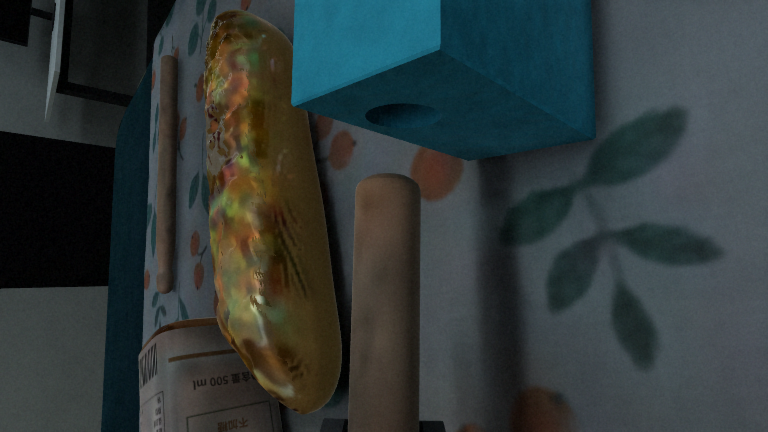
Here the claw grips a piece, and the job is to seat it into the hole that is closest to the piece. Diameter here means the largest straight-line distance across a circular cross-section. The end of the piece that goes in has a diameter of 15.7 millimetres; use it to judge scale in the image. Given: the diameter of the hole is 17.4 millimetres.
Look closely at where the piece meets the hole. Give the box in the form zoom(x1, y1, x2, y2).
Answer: zoom(200, 10, 560, 370)
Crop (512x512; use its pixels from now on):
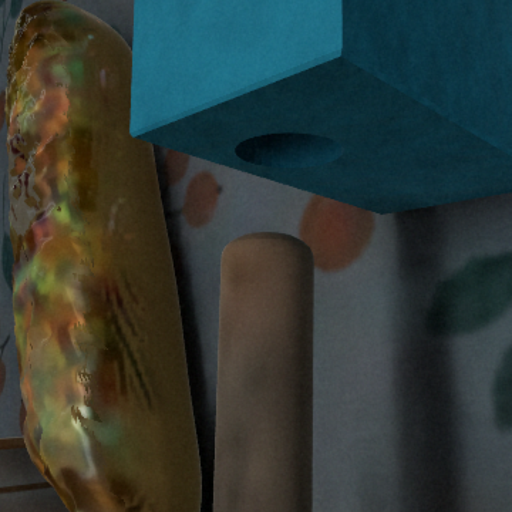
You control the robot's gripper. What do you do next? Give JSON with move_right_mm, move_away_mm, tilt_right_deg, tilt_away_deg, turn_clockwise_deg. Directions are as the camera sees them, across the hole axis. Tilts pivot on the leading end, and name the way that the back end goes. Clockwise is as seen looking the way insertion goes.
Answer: {"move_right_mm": 3.3, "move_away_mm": -7.8, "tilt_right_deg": 0, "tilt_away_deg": 4, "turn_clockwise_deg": 0}
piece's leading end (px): (268, 234)
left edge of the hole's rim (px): (234, 151)
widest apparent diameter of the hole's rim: 109 px
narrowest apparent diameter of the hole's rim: 35 px
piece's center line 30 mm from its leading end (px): (264, 412)
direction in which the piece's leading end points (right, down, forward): [0.02, -0.99, 0.17]
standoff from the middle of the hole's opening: 12.0 mm
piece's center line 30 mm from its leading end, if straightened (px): (266, 412)
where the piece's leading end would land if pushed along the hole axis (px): (268, 166)
